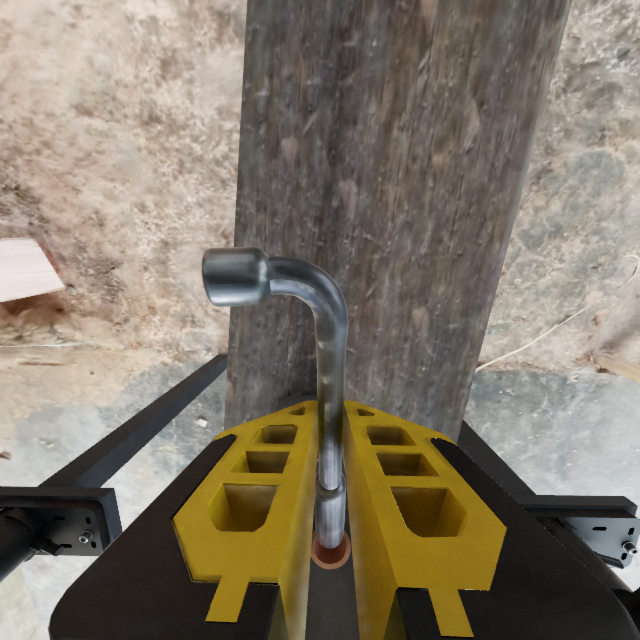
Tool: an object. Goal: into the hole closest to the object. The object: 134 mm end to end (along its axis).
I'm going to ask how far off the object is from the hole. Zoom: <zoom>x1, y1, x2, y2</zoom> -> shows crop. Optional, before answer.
<zoom>250, 370, 460, 580</zoom>
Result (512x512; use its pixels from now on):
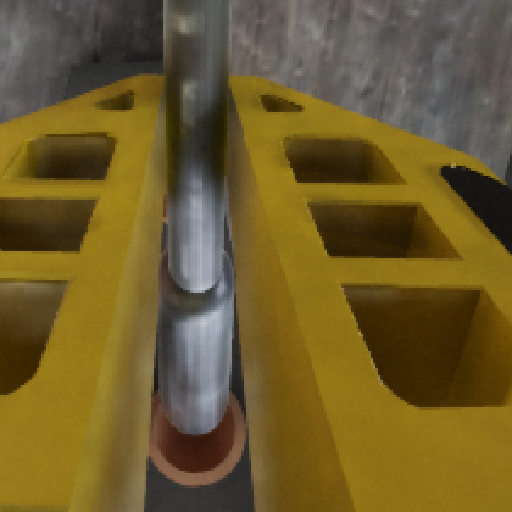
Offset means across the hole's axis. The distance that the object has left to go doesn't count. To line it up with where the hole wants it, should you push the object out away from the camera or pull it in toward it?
Pull in
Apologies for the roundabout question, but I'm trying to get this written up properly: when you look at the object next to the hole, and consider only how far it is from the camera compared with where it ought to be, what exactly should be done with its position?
Move it closer to the camera
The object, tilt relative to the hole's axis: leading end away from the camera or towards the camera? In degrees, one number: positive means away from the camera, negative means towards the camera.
13
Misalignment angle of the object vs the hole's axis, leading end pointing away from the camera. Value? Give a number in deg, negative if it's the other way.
13
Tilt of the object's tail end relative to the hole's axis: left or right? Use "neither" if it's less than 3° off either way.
neither
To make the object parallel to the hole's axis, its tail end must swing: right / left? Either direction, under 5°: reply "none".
none
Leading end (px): (194, 393)
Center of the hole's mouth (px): (194, 425)
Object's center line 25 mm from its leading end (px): (192, 316)
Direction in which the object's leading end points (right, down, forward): [0.03, 0.92, 0.39]
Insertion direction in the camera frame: [0.01, 0.98, 0.18]
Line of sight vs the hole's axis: 36°
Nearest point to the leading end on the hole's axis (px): (194, 416)
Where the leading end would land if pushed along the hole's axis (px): (194, 402)
